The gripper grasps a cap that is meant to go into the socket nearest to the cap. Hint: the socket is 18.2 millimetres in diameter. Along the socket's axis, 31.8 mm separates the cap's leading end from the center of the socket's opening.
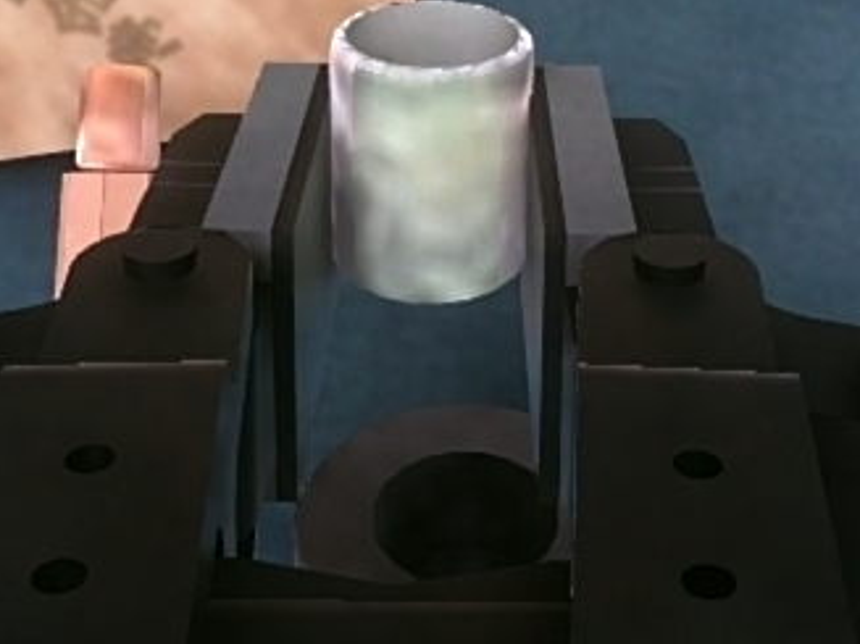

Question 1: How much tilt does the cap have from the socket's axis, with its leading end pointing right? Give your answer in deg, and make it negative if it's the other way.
0
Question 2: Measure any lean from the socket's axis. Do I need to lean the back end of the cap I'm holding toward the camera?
Yes.
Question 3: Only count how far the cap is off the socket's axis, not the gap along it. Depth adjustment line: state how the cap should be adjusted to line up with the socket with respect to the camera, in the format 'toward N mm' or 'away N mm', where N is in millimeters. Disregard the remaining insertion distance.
away 2 mm
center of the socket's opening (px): [465, 515]
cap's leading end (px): [429, 257]
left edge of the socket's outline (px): [370, 515]
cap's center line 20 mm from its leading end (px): [432, 50]
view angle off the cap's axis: 61 degrees
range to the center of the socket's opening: 18.1 cm
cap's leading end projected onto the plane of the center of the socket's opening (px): [429, 532]
